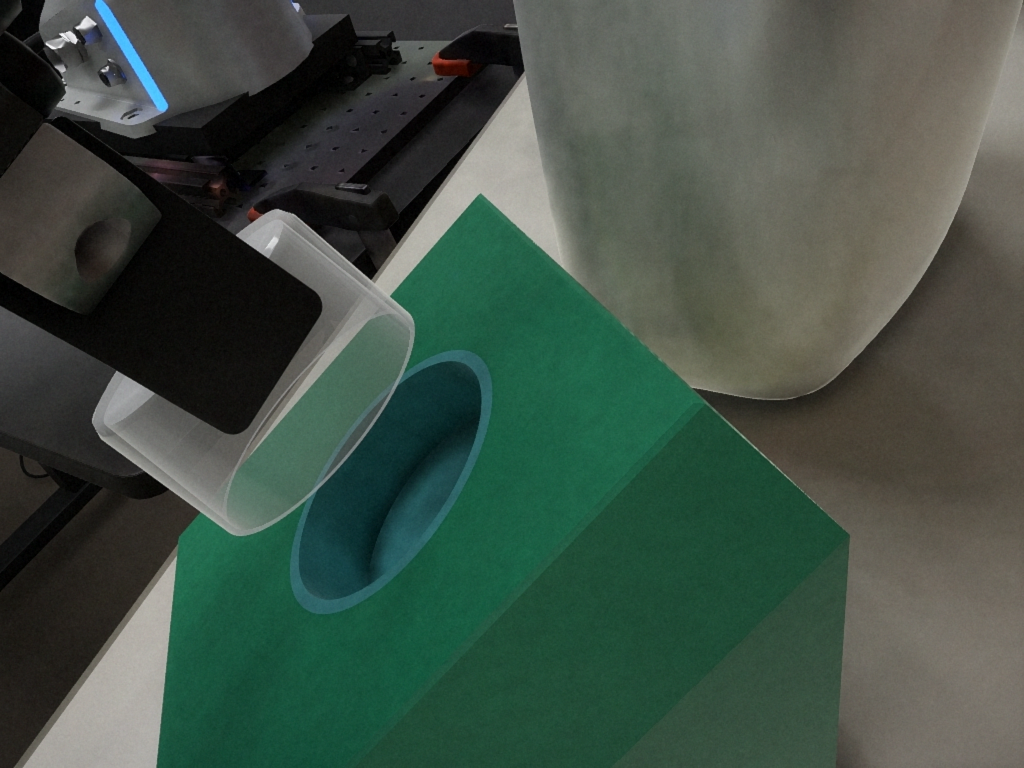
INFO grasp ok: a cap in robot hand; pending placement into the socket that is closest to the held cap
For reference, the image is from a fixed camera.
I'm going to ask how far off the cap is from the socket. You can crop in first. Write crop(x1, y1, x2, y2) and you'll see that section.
crop(140, 270, 580, 710)
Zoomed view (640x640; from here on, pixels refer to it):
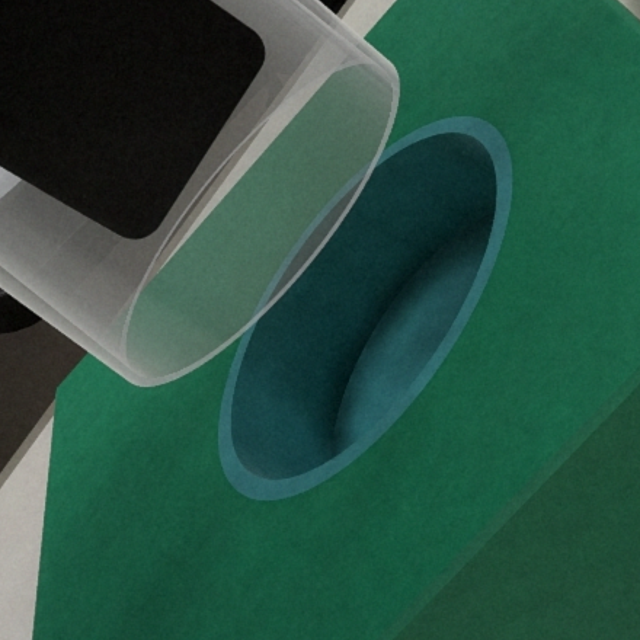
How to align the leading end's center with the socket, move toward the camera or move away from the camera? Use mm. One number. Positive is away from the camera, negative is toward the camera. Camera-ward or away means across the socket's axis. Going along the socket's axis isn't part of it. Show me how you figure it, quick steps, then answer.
Leading end at (257, 213), socket at (356, 296)
Gap along the axis ≈ 16.6 mm
Pushed straight in, it lands at (368, 286)
Its miss has a component of 3.7 px toward the camera
Scale that way ≈ 3.59 px/mm
Offset = 3.7 / 3.59 = 1.0 mm
Answer: 1.0
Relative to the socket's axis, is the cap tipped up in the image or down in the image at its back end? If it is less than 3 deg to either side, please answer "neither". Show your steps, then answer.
Leading end at (257, 213)
10 mm back along its center line: (188, 160)
If it were straight, that would be at (185, 166)
The difference has a component of 7.1 px up in the image
At about 9.19 px/mm, that's 7.1 / 9.19 = 0.8 mm
Its back end leans asin(0.8 / 10) = 5° that way, so its leading end points down in the image
Answer: up
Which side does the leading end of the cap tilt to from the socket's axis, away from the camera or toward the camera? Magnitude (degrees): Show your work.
If it were straight, the cap would be seen about 70° from end-on
It's seen about 72° from end-on
Its back end leans 72 - 70 = 2° away from the camera, so its leading end points toward the camera
Answer: toward, 2 deg
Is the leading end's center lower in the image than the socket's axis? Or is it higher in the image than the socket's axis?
higher
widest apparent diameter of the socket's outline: 403 px
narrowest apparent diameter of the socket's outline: 169 px
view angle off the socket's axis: 65 deg
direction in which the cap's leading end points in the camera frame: [0.66, 0.61, 0.45]
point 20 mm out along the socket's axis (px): (222, 209)
